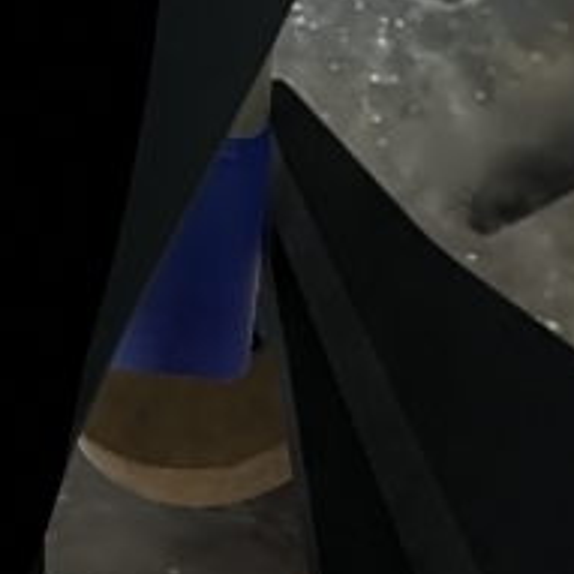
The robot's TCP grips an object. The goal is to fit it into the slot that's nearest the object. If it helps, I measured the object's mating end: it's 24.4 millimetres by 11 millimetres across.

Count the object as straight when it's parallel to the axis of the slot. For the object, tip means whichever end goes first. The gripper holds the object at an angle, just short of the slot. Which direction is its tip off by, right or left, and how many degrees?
Left, 4 degrees

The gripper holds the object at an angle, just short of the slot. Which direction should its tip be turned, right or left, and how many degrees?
Right, 4 degrees

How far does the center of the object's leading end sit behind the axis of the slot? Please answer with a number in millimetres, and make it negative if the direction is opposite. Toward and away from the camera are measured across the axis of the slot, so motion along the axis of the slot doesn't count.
-14

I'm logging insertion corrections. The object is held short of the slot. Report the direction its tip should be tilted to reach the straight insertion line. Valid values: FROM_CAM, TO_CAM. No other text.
TO_CAM

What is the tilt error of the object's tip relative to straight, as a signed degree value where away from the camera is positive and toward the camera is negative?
+8°

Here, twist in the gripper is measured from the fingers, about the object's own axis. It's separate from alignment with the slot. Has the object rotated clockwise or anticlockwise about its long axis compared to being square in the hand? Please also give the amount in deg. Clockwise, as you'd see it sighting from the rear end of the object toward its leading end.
10° clockwise

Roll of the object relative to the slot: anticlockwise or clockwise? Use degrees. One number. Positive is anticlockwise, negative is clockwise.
-8
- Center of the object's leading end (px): (168, 346)
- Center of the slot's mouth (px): (193, 328)
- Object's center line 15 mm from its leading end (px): (165, 305)
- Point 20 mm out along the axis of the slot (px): (180, 267)
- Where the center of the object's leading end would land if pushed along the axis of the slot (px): (183, 402)
